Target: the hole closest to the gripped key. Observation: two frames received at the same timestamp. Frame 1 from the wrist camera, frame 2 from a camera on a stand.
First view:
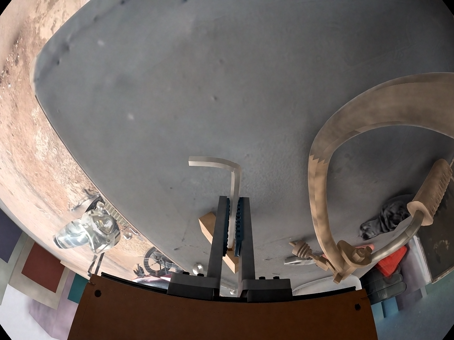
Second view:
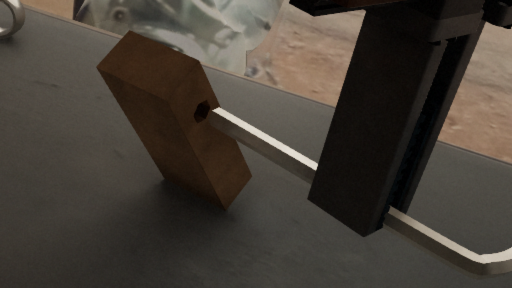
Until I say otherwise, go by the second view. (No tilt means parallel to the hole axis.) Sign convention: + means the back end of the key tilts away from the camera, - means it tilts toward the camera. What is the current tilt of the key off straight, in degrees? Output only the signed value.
-2
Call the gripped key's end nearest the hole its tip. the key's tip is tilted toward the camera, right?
no
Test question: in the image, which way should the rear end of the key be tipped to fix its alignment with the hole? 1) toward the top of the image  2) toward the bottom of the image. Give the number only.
1
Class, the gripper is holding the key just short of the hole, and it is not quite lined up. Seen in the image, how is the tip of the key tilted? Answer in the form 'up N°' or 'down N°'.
up 4°
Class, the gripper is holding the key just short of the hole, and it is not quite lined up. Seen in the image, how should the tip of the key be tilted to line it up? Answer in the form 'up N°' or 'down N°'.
down 4°
